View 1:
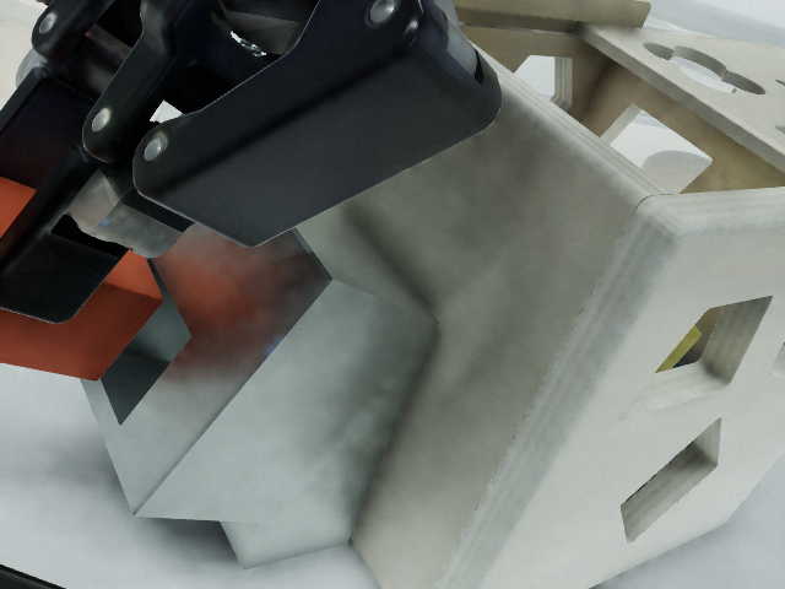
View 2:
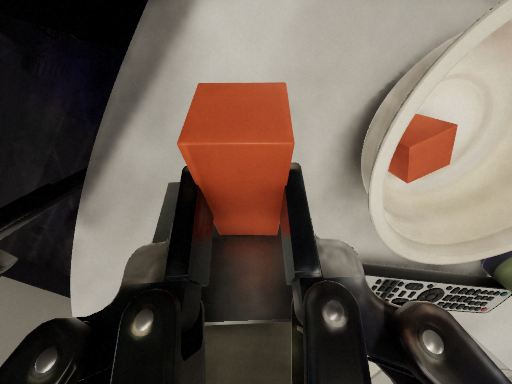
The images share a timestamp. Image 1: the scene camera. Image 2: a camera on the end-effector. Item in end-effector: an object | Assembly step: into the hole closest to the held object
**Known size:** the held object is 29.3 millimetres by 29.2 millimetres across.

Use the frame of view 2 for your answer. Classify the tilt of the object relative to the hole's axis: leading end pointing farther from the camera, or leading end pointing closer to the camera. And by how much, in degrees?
0°
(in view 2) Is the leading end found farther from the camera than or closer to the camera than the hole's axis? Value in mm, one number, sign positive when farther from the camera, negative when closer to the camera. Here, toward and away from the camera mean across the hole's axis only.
-3.1
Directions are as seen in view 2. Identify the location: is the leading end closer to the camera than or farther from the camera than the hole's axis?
closer
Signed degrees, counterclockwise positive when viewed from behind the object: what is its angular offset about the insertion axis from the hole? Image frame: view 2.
-3
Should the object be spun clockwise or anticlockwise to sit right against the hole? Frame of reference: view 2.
anticlockwise
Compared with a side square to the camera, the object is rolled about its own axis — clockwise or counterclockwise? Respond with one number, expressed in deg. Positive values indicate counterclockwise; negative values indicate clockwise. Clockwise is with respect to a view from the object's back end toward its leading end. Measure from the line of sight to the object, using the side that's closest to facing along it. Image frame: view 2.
-7
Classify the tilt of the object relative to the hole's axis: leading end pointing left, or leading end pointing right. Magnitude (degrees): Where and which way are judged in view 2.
0°
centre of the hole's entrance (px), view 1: [135, 339]
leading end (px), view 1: [114, 302]
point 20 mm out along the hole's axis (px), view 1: [61, 321]
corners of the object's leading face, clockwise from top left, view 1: [131, 224], [166, 301], [97, 383], [69, 303]
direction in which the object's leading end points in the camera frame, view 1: [0.59, 0.25, 0.77]
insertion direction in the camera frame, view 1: [0.59, 0.25, 0.77]
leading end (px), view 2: [249, 209]
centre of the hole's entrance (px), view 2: [225, 211]
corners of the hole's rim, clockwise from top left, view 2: [201, 189], [252, 187], [254, 236], [194, 238]
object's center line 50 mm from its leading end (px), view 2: [241, 134]
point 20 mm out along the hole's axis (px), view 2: [219, 190]
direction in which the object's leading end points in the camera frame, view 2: [0.02, 0.56, 0.83]
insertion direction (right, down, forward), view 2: [0.02, 0.56, 0.83]
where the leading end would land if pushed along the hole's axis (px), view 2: [249, 211]
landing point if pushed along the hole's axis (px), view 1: [120, 303]
